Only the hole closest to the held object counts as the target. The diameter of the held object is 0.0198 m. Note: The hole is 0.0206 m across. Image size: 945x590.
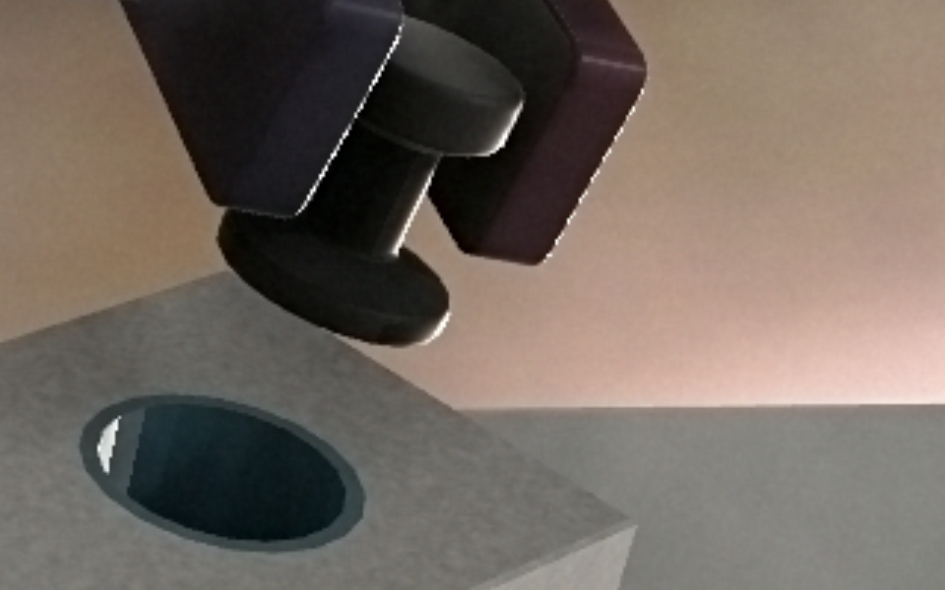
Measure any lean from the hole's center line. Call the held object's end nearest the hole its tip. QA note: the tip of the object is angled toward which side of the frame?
Left

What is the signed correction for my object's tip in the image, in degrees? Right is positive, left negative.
10°

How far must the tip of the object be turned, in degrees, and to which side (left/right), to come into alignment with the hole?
10 degrees, right

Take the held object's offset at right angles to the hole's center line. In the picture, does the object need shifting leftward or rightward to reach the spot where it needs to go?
It needs shifting leftward.

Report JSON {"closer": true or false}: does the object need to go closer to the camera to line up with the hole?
{"closer": true}

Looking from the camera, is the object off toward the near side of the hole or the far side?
Far side

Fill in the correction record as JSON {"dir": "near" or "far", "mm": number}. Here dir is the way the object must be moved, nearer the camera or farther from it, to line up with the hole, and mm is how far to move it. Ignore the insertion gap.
{"dir": "near", "mm": 6.4}

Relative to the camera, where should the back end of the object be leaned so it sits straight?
Toward the camera
